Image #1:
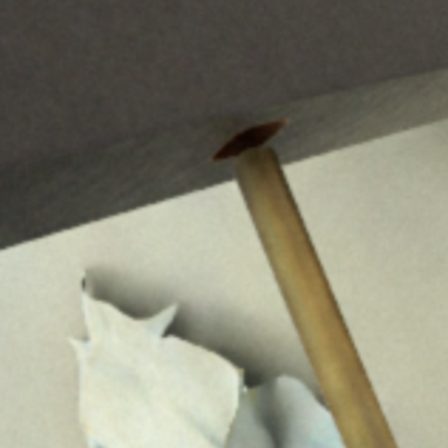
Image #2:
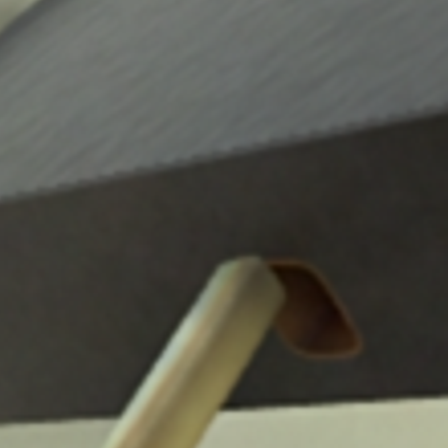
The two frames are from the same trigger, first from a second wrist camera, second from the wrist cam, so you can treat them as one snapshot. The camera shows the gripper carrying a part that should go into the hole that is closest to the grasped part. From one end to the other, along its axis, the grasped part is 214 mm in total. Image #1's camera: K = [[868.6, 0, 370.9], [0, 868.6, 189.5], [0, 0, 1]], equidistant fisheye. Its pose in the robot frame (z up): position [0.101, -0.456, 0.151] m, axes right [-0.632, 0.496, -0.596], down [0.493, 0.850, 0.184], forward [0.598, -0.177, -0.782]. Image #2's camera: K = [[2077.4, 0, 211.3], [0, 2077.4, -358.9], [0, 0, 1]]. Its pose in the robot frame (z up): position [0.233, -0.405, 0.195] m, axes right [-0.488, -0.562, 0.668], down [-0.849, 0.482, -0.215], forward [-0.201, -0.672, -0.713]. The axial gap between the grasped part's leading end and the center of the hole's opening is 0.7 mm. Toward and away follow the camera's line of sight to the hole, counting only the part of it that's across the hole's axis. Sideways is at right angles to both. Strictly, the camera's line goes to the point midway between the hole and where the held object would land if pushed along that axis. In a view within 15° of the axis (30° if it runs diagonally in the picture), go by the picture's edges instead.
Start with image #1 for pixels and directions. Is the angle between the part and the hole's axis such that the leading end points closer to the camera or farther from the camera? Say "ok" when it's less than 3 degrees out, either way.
farther
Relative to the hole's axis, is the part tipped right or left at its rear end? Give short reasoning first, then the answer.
Leading end at (251, 156)
20 mm back along its center line: (319, 323)
If it were straight, that would be at (335, 320)
The difference has a component of 15.6 px left
At about 9.57 px/mm, that's 15.6 / 9.57 = 1.6 mm
Its rear end leans asin(1.6 / 20) = 5° that way, so its leading end points right
Answer: left
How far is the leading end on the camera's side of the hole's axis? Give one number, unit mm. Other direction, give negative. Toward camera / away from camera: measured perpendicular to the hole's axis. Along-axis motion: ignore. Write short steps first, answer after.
Image #1: leading end at (251, 156), hole at (249, 140)
Image #2: leading end at (253, 280), hole at (302, 309)
Let g be the gap along the axis, d the offset away from image #1's camera, and s the offset to the right in image #1
s ≈ -0.5 mm
In image #1 it looks 1.7 mm out along the axis: 0.97 g + 0.26 d = 1.7
In image #2 it looks -3.8 mm across the axis (right is positive): -0.97 d + 0.25 s = -3.8
Solving: g = 0.7 mm, d = 3.8 mm
Answer: -3.8
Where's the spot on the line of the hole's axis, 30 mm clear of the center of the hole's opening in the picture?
(381, 397)
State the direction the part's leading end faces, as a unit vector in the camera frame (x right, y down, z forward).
[-0.39, -0.87, 0.31]
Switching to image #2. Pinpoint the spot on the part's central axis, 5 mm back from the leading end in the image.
(222, 331)
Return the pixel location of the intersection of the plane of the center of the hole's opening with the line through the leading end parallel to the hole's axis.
(259, 274)
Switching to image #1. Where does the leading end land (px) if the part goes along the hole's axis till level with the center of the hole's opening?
(249, 150)
